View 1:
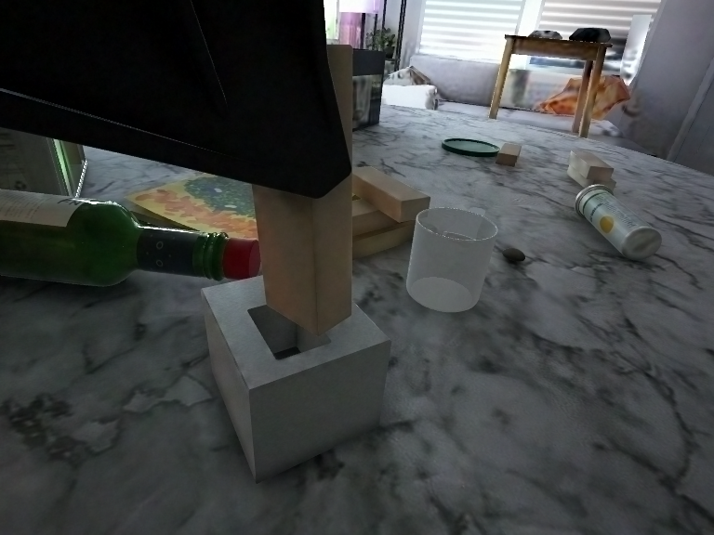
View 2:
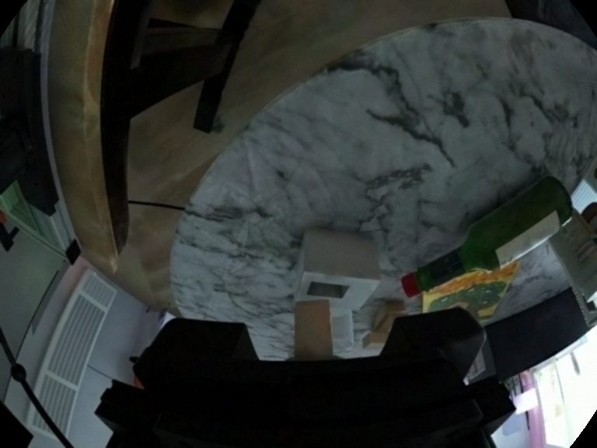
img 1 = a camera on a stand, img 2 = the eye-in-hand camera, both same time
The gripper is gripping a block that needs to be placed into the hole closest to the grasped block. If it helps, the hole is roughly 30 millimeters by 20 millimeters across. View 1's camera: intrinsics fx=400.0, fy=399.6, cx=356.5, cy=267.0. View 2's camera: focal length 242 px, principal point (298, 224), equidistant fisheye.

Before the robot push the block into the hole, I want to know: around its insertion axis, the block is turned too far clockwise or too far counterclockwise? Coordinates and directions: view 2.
Too far counterclockwise
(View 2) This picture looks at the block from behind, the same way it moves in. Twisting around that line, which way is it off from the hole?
Counterclockwise.
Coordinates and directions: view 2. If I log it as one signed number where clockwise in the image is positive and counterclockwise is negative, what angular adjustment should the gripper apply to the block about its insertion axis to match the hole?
18°
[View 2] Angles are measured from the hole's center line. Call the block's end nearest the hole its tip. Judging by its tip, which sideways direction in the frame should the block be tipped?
Right
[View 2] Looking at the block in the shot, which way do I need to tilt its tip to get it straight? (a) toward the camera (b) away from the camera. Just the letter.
a
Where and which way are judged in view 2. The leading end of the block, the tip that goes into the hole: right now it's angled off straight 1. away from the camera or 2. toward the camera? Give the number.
1
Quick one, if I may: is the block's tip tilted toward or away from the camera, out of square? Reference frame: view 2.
Away
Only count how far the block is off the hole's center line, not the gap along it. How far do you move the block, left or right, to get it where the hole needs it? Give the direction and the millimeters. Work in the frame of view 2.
11 mm right
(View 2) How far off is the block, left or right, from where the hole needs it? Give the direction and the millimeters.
11 mm left
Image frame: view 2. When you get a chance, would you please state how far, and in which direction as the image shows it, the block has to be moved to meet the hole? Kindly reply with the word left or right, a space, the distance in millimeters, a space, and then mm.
right 11 mm
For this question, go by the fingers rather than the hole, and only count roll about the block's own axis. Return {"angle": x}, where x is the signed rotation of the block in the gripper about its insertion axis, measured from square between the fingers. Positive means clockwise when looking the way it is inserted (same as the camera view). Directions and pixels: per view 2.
{"angle": -6}
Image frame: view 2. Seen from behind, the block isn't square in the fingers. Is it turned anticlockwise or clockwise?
anticlockwise
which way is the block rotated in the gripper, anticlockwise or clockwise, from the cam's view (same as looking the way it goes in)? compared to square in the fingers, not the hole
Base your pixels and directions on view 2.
anticlockwise
